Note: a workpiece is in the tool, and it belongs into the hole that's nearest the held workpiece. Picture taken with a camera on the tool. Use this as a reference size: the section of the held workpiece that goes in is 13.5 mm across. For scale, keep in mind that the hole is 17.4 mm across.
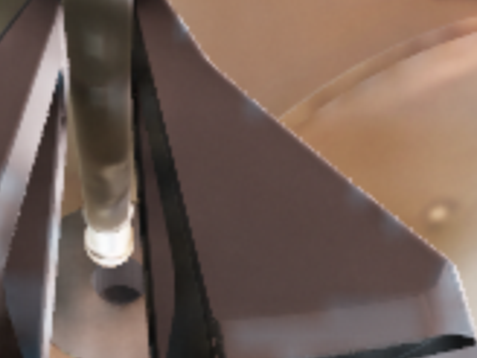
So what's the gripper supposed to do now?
Swing the workpiece's back end 9 degrees further from the camera, pivoting on its leading end. Shift the workpiece 3.0 mm to the right. Then guide it straight in.
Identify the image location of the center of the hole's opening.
(120,280)
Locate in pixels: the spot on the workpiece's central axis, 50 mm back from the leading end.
(105,183)
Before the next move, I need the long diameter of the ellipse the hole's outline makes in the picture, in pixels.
57 px
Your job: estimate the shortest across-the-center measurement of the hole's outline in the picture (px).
48 px
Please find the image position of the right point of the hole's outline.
(148,279)
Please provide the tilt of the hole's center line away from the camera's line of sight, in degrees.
23 degrees
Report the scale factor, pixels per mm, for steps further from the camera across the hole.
2.8
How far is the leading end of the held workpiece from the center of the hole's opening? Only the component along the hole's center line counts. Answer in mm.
25.3 mm
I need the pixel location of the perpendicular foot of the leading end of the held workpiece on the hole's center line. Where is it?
(120,246)
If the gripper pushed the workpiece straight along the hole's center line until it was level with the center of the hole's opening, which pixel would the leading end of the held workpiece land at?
(110,279)
